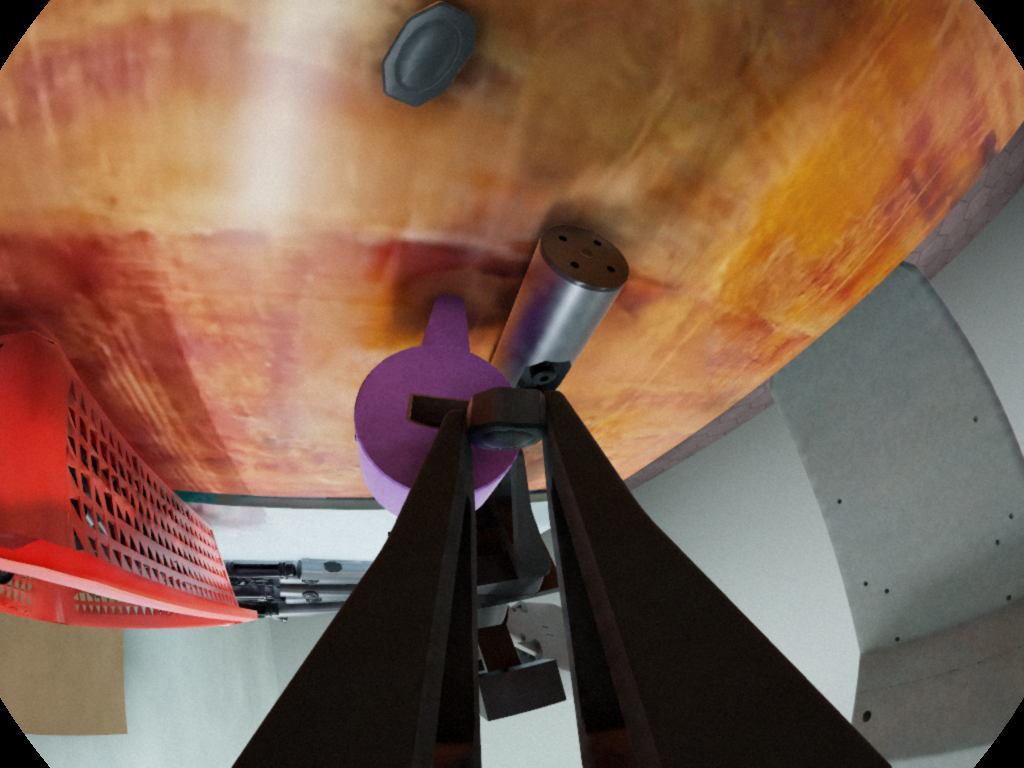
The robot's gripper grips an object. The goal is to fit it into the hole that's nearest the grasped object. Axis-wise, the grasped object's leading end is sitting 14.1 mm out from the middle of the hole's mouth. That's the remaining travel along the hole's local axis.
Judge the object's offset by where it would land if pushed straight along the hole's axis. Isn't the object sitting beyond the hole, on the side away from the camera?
No
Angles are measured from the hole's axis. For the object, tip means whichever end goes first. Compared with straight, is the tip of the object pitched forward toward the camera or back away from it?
The tip is pitched back away from the camera.
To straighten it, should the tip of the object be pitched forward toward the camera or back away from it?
The tip should be pitched forward toward the camera.
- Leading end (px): (496, 435)
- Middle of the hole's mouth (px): (441, 412)
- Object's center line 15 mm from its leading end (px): (510, 417)
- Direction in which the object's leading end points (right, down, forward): [-0.20, 0.33, 0.92]
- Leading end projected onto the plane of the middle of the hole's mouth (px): (482, 460)
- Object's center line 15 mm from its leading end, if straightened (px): (516, 399)
